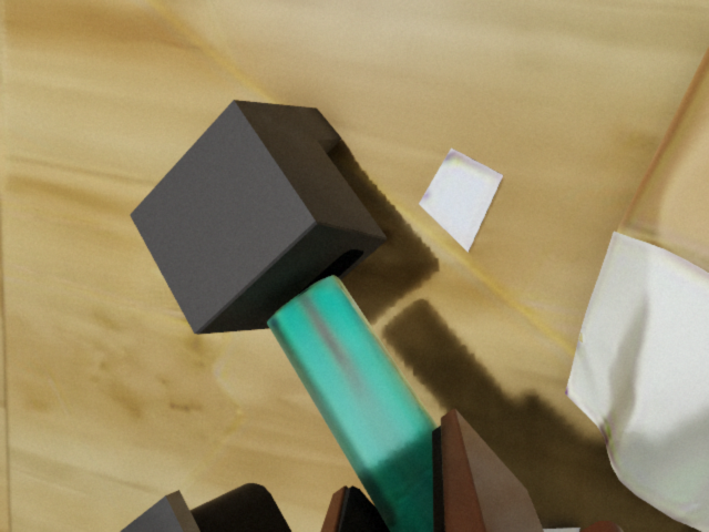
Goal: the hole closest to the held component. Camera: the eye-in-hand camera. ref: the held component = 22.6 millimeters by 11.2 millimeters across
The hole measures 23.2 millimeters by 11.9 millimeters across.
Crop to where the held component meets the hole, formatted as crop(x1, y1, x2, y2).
crop(120, 142, 510, 532)
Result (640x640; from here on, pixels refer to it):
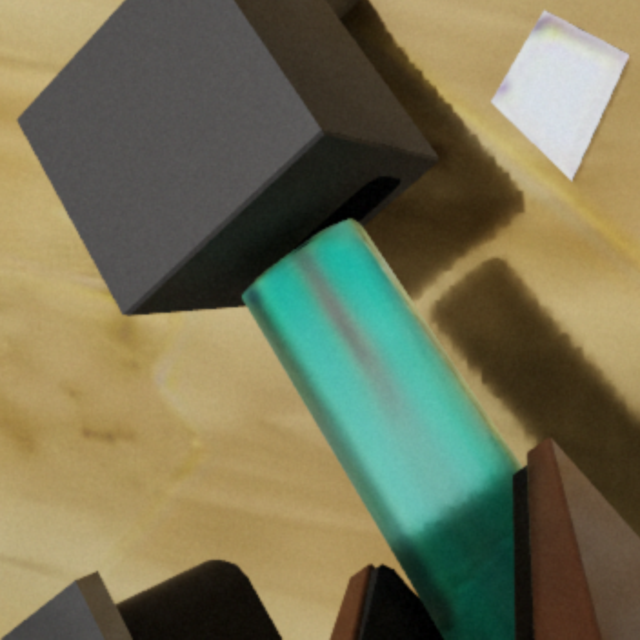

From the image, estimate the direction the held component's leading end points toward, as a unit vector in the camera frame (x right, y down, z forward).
[-0.53, -0.78, 0.34]

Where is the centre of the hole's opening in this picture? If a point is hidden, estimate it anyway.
(344, 218)

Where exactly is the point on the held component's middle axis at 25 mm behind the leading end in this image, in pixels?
(378, 380)

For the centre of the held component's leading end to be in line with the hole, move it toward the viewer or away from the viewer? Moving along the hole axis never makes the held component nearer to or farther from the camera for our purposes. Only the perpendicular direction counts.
away

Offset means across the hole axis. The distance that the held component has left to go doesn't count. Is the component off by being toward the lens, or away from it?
Toward the lens, 7 mm.

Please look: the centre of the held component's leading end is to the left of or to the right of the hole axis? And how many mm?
left, 10 mm

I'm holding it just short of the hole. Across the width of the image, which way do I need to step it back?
To the right.

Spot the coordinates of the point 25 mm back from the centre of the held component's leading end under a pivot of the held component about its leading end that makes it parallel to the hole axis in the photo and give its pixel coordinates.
(378, 381)

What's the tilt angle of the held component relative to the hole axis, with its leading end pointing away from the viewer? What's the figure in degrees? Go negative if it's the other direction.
1

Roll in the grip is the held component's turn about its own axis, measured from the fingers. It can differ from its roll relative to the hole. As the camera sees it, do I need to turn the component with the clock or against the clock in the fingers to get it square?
against

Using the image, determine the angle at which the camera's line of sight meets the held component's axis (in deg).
70°

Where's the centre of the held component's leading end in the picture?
(298, 254)

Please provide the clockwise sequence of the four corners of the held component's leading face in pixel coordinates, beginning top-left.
(233, 286), (341, 208), (359, 224), (257, 296)

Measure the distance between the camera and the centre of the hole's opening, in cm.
16.4 cm

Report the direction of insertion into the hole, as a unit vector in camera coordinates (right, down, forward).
[-0.54, -0.78, 0.32]

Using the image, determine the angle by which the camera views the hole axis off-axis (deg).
71°

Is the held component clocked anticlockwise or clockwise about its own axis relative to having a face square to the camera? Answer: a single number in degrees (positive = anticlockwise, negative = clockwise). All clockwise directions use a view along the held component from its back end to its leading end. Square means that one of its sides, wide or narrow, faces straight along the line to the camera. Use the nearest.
10

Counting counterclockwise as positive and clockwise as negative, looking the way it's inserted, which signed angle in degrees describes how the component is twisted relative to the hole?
-17°

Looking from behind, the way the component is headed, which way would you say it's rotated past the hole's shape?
Clockwise.

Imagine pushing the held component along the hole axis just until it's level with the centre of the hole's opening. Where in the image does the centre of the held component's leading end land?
(288, 238)
